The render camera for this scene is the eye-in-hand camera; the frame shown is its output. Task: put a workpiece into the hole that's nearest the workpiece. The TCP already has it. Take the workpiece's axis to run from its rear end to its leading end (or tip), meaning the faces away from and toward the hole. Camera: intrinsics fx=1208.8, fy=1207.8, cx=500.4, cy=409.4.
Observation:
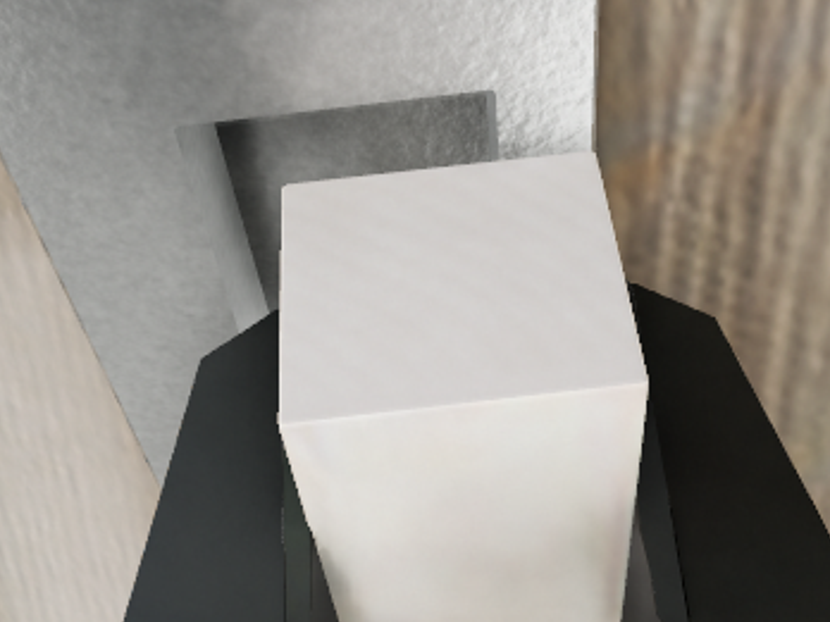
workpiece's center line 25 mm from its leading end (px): [476, 557]
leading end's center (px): [456, 367]

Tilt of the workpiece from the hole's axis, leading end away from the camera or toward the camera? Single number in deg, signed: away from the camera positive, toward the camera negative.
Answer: -0.4

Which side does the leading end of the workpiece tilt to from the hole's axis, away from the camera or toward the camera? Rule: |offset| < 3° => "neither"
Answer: neither

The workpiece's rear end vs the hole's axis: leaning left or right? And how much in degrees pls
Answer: right, 0.1°

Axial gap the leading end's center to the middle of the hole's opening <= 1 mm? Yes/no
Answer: no
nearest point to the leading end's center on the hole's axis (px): [376, 363]

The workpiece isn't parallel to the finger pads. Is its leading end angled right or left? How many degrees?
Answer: left, 0.8°
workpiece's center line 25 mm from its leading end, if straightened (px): [475, 557]

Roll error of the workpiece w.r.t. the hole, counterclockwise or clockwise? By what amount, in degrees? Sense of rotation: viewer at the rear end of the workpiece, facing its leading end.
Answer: clockwise, 0.7°
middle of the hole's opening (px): [374, 324]
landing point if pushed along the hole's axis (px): [453, 329]
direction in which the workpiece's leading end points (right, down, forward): [-0.10, -0.80, 0.60]

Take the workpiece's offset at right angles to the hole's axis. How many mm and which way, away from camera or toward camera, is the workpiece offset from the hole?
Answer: 2 mm away from the camera.

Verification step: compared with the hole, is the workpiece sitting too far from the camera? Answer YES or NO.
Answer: YES
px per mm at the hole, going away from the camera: 5.8
